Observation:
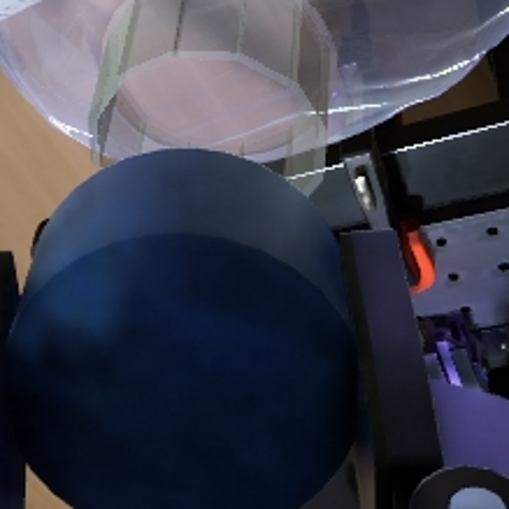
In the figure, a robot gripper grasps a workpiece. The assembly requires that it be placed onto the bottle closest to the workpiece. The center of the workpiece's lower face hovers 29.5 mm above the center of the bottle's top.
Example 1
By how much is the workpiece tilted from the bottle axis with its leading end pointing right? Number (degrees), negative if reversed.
-2
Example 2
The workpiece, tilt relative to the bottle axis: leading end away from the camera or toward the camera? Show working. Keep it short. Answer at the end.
If it were straight, the workpiece would be seen about 46° from end-on
It's seen about 29° from end-on
Its rear end leans 46 - 29 = 17° toward the camera, so its leading end points away from the camera
So: away
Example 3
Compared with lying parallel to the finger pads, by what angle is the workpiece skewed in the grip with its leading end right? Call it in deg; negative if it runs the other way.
2
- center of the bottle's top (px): (205, 148)
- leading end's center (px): (187, 289)
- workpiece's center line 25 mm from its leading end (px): (181, 394)
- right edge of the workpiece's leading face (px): (345, 308)
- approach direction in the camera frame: [0.15, -0.65, 0.74]
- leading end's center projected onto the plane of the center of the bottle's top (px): (206, 149)
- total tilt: 17°
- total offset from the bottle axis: 0.3 mm
